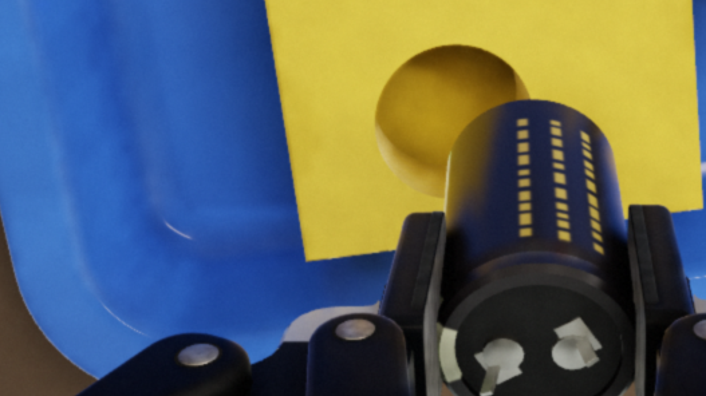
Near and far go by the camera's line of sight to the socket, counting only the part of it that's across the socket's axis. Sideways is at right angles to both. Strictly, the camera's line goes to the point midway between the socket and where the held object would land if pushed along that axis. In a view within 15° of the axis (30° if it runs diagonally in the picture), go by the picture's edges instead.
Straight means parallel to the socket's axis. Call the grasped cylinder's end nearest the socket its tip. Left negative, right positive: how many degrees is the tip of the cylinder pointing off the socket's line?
12°
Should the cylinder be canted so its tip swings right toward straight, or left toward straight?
Left
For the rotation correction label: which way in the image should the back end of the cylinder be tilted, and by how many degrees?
Right, 12°
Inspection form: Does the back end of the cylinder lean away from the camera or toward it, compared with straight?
The back end leans 10° away from the camera.
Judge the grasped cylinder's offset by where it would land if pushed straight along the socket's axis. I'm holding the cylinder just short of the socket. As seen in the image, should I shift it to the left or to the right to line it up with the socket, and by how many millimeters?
To the left, 9.9 mm
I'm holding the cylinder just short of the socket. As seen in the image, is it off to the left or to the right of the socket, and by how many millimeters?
To the right, 9.9 mm
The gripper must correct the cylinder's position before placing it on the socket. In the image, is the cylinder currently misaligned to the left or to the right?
To the right
